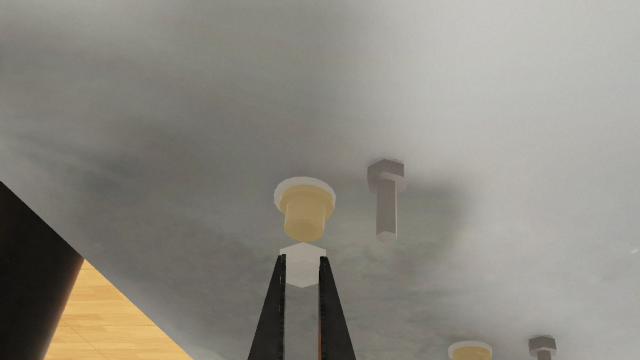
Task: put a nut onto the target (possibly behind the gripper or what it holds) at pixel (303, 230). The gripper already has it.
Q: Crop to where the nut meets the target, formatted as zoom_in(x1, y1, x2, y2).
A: zoom_in(270, 180, 370, 280)
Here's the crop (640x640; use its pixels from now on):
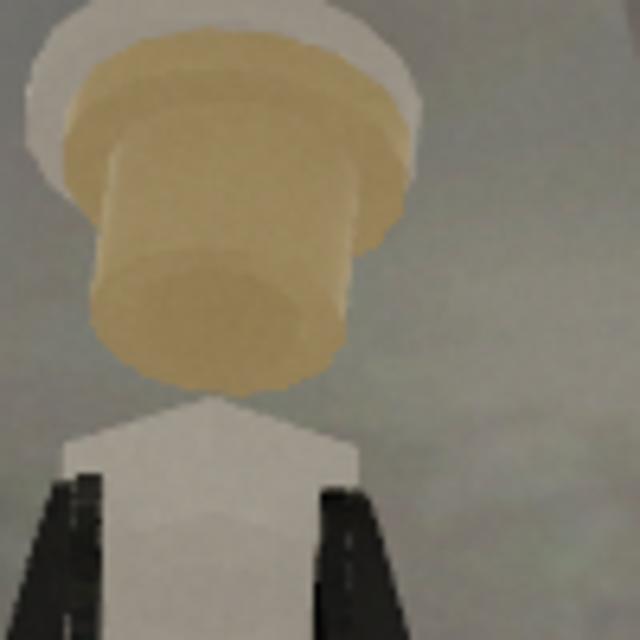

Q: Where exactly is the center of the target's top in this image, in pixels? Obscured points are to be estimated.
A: [216, 322]

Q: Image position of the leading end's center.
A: [209, 491]

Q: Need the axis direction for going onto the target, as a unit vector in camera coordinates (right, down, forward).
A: [0.08, -0.77, 0.64]

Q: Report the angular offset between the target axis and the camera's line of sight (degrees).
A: 56 degrees

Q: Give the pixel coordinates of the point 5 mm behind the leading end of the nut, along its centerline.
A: [208, 603]

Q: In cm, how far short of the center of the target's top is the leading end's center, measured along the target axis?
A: 0.4 cm

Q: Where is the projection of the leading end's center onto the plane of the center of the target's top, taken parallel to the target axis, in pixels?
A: [220, 398]

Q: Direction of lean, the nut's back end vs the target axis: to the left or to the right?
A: right

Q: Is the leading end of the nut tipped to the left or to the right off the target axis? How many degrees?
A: left, 5 degrees

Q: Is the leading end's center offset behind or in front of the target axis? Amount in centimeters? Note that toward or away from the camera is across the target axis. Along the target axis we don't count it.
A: behind, 0.5 cm

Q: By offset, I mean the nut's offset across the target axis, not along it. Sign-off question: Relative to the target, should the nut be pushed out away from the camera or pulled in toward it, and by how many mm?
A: In toward the camera, 5 mm

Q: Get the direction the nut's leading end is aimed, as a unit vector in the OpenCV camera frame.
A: [-0.01, -0.76, 0.65]

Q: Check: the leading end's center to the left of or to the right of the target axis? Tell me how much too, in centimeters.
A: 0.0 cm
